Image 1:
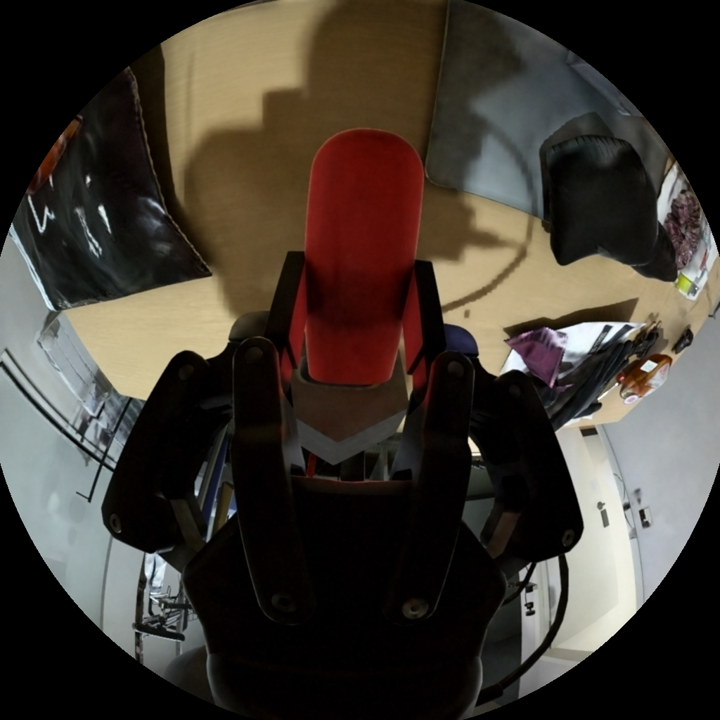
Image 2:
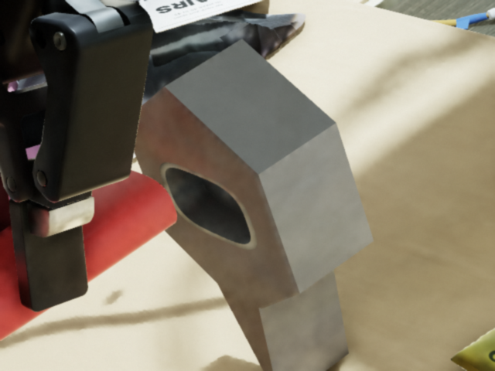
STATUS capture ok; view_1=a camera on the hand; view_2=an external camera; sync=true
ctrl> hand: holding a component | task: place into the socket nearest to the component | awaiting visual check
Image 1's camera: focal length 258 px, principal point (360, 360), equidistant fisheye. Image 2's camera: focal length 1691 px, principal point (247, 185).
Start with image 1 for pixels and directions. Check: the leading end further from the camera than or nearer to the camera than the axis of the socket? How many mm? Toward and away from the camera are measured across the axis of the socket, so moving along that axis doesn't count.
16.4 mm nearer

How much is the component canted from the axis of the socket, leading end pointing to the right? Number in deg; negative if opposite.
4.2

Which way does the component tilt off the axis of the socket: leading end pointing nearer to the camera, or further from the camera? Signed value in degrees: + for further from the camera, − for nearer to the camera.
1.1

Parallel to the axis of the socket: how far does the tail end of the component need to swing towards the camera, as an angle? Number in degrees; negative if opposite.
-1.1
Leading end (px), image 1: (350, 369)
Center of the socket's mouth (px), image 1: (339, 370)
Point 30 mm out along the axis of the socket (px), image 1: (344, 333)
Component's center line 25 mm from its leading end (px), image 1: (353, 332)
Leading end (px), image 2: (138, 192)
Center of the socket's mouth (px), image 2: (206, 205)
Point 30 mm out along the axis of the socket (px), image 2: (139, 250)
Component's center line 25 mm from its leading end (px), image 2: (82, 230)
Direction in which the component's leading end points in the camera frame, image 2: [0.71, -0.51, 0.48]
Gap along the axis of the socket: 20.7 mm
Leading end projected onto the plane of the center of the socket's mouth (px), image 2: (185, 162)
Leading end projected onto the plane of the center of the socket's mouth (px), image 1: (345, 393)

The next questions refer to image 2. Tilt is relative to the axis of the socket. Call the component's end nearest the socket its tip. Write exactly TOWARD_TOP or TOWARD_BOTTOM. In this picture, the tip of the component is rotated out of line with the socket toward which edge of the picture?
TOWARD_TOP

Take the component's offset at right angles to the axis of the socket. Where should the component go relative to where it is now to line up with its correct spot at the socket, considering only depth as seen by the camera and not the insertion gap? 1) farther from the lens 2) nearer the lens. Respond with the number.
1
